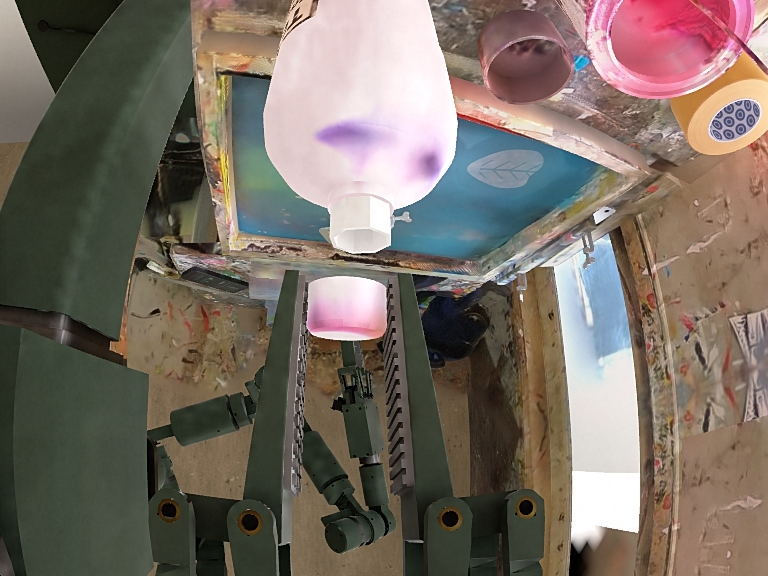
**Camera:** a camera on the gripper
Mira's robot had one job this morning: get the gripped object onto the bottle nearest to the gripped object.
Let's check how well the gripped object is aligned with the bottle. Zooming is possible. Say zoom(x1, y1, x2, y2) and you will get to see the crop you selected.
zoom(290, 210, 450, 370)
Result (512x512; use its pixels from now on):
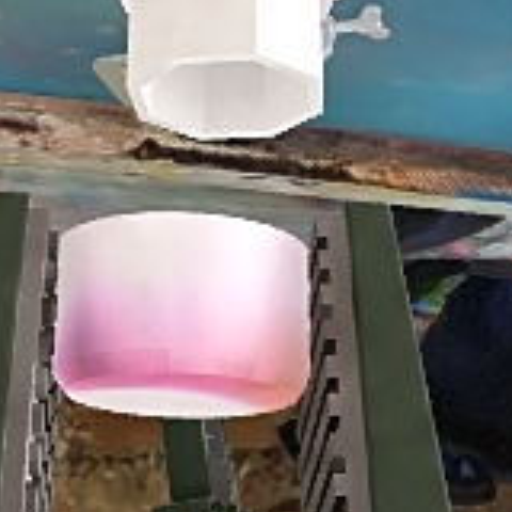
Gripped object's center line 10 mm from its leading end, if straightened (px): (182, 343)
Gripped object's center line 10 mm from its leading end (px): (181, 343)
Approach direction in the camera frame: [-0.02, -0.95, 0.32]

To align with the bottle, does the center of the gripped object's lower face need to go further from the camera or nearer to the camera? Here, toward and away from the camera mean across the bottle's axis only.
Nearer

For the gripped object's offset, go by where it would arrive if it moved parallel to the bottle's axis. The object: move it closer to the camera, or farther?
Closer
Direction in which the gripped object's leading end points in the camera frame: [-0.01, -0.95, 0.32]

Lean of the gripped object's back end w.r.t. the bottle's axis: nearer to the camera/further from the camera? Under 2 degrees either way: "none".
none
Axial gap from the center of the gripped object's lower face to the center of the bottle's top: 16.7 mm
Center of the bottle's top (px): (226, 99)
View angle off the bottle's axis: 64 degrees
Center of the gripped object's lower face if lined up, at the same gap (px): (225, 241)
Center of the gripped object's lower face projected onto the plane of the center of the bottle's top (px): (186, 115)
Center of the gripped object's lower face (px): (183, 254)
